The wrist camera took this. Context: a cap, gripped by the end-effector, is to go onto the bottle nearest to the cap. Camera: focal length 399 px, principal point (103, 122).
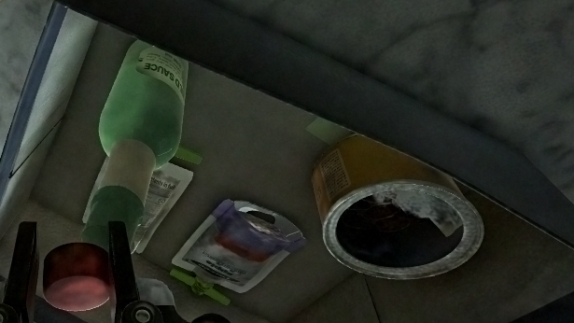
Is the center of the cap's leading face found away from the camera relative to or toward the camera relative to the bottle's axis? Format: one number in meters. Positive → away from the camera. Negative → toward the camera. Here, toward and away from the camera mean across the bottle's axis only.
0.0022

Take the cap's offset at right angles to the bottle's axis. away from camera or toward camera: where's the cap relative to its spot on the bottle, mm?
away from camera, 2.2 mm

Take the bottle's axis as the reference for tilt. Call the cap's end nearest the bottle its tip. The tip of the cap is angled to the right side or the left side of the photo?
It is angled to the left side.
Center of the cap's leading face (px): (77, 262)
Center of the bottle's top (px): (105, 244)
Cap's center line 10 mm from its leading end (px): (78, 285)
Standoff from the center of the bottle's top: 0.0116 m
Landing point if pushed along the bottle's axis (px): (86, 240)
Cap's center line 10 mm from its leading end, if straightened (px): (68, 283)
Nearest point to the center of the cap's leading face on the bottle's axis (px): (96, 266)
